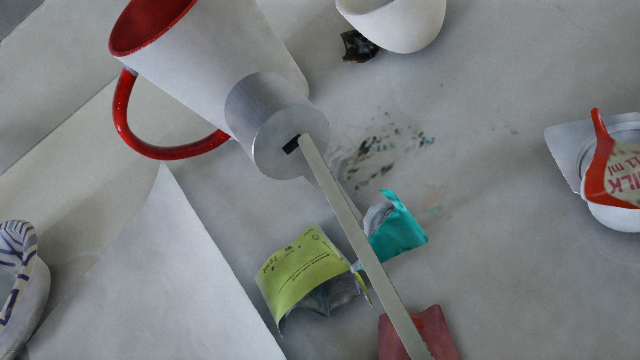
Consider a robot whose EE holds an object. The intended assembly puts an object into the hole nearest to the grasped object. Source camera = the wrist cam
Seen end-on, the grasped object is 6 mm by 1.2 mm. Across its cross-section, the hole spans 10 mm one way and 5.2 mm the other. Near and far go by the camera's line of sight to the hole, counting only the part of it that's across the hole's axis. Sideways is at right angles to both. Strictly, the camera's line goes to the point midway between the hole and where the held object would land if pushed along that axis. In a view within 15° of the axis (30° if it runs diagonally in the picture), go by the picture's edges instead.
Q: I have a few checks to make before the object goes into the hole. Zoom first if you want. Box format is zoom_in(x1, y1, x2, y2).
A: zoom_in(240, 110, 340, 210)
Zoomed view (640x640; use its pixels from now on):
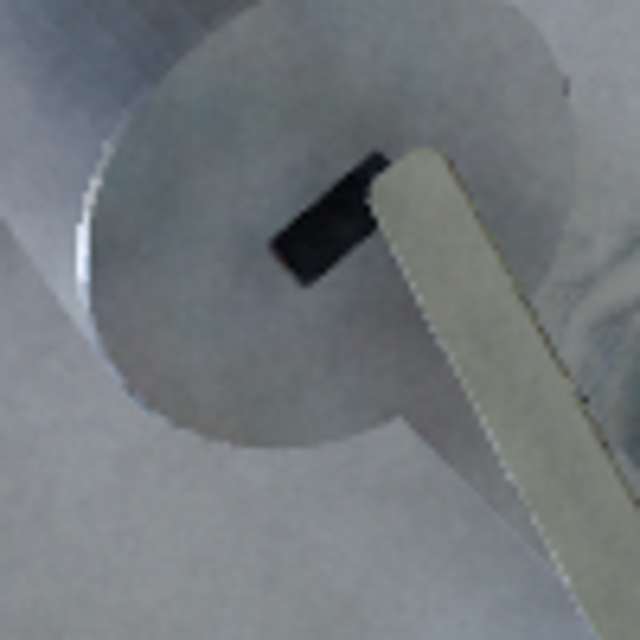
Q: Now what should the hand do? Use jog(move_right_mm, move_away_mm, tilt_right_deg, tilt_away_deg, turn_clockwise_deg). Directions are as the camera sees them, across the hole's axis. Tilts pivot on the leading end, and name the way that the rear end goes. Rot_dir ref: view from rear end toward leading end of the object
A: jog(-5.4, 2.3, 11, -12, 3)
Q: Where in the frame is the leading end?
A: (399, 164)
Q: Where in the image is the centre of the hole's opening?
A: (340, 220)
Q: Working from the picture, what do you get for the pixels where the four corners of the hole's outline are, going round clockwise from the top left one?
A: (263, 246), (378, 147), (416, 195), (303, 291)
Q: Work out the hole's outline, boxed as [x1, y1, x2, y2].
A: [263, 147, 416, 291]
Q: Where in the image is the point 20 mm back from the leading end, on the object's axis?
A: (519, 387)
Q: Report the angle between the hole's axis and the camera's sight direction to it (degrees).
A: 39°
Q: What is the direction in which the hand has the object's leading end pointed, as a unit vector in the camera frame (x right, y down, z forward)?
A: [-0.39, -0.74, 0.55]
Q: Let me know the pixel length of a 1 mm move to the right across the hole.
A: 15.0
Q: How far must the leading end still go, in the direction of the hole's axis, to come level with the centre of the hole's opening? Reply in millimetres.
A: 2.7 mm
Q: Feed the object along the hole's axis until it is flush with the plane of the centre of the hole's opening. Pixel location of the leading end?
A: (382, 145)
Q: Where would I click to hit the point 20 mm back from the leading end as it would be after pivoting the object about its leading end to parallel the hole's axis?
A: (541, 315)
